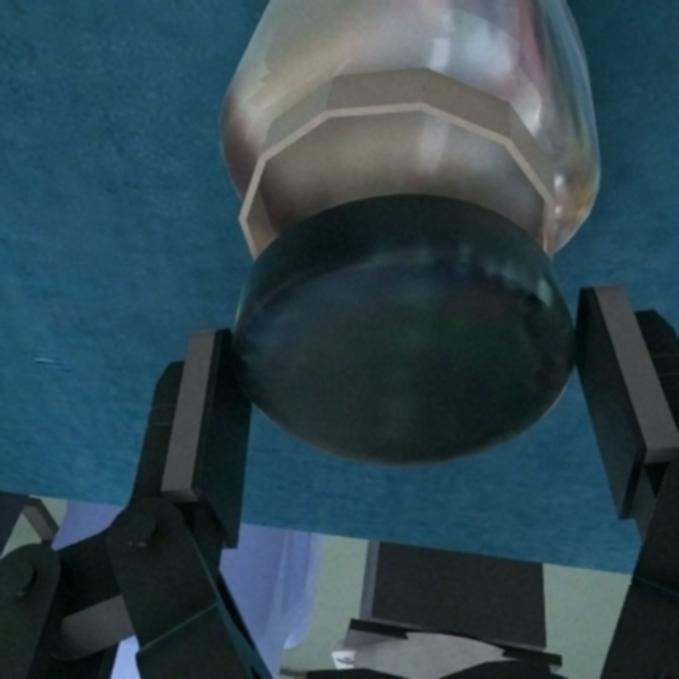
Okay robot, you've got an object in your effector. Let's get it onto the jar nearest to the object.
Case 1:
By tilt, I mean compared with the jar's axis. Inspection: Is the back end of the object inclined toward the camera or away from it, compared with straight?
The back end is inclined 2° toward the camera.
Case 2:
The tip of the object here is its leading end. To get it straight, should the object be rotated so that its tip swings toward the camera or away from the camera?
Toward the camera
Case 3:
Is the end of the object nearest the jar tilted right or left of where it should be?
left
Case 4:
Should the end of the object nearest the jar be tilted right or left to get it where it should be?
right
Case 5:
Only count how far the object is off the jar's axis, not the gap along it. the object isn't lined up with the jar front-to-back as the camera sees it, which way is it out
back, away from the camera
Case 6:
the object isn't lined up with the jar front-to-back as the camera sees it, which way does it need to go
forward, toward the camera
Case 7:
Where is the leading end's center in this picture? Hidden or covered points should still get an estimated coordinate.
(400, 327)
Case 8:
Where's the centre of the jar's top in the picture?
(395, 243)
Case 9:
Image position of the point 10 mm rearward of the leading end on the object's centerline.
(402, 364)
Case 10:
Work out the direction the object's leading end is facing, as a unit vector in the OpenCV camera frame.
[0.01, -0.74, 0.67]
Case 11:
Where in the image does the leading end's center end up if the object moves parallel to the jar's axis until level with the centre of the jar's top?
(403, 304)
